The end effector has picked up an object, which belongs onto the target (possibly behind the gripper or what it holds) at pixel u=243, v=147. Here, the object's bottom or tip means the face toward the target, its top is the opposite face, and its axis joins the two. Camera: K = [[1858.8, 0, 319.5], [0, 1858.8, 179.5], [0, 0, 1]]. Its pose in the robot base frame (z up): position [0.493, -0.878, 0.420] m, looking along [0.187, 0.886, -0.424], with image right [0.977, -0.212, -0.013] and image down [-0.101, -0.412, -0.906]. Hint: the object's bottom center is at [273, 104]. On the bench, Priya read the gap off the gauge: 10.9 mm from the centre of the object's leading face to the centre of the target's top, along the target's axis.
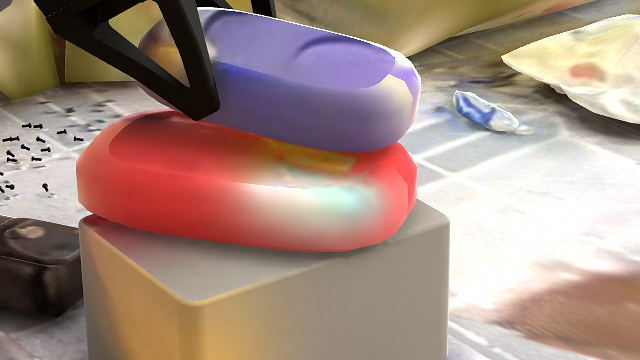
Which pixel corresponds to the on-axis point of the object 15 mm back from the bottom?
[276, 74]
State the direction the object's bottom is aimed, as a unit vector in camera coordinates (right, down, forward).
[-0.10, 0.88, 0.47]
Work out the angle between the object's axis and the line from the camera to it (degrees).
64
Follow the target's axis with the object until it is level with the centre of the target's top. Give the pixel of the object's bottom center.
[273, 125]
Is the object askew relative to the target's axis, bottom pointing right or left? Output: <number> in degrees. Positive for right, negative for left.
-7
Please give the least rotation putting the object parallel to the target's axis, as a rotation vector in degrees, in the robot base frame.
[-4, -6, 0]
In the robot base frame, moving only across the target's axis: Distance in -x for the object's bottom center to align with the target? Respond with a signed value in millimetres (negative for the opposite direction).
+18.1
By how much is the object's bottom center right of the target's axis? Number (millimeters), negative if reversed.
+14.2
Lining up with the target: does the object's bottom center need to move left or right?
Left
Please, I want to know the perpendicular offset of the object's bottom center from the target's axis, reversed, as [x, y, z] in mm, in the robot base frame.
[-18.1, -21.2, 0.0]
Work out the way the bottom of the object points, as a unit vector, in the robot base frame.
[-0.10, 0.07, -0.99]
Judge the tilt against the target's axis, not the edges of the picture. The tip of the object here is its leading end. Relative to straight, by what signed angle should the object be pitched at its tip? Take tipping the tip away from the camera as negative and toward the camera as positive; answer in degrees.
+3°
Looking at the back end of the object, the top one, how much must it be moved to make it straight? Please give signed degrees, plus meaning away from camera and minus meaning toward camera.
+3°
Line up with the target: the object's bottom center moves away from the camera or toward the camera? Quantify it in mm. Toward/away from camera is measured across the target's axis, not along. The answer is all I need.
24.0 mm toward
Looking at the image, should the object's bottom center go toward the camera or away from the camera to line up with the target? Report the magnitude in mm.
24.0 mm toward
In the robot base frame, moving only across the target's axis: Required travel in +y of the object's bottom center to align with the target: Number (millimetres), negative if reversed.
-21.2
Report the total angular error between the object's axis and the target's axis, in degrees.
7
